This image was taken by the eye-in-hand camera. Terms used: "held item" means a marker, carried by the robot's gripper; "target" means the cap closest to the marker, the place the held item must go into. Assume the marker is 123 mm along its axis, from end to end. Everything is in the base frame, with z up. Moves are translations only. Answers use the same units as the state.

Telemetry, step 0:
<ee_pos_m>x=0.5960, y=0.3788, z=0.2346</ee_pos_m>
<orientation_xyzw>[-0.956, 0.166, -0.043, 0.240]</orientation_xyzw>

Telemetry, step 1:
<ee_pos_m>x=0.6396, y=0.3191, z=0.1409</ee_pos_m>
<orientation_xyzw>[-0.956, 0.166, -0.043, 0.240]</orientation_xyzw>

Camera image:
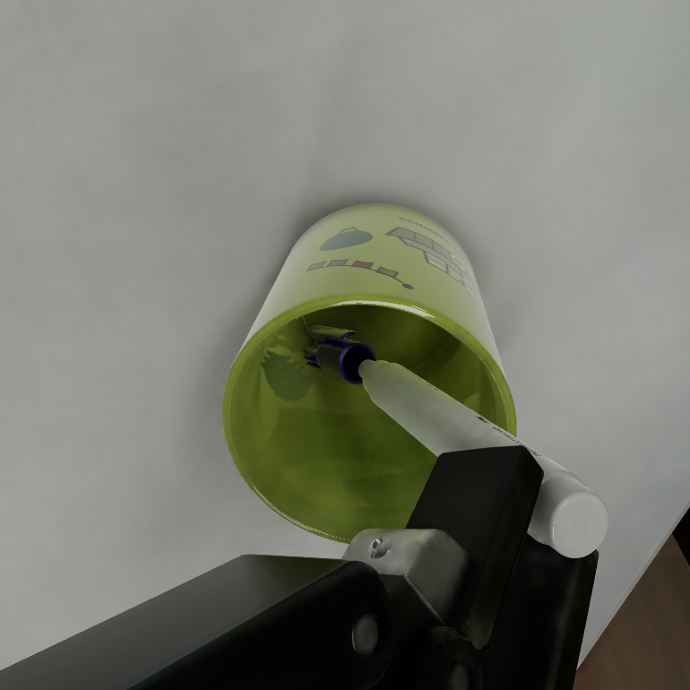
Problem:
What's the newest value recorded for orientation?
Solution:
[-0.956, 0.166, -0.043, 0.240]

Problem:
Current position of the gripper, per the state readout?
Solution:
x=0.6396, y=0.3191, z=0.1409

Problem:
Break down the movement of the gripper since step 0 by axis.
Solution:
x=0.0436, y=-0.0597, z=-0.0937
